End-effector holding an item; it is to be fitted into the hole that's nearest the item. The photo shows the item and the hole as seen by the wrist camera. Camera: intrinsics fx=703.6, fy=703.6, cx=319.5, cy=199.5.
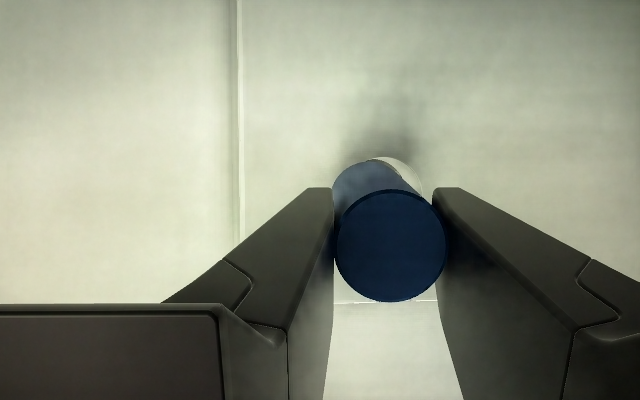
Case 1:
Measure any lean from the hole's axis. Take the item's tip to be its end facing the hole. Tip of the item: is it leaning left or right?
Right.

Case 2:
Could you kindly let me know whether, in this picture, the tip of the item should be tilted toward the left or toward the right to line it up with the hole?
The tip should be tilted toward the left.

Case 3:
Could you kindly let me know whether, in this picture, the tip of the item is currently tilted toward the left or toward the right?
The tip is tilted toward the right.

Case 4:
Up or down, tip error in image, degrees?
Up 6°

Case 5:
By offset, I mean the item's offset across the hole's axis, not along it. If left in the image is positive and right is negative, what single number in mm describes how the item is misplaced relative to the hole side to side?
+4.6 mm

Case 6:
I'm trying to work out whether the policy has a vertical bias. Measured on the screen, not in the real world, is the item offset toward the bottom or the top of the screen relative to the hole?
Bottom

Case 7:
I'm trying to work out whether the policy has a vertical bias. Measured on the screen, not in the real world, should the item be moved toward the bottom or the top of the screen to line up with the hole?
Top

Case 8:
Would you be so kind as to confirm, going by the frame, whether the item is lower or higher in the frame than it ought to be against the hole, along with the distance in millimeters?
Lower, 0.7 mm
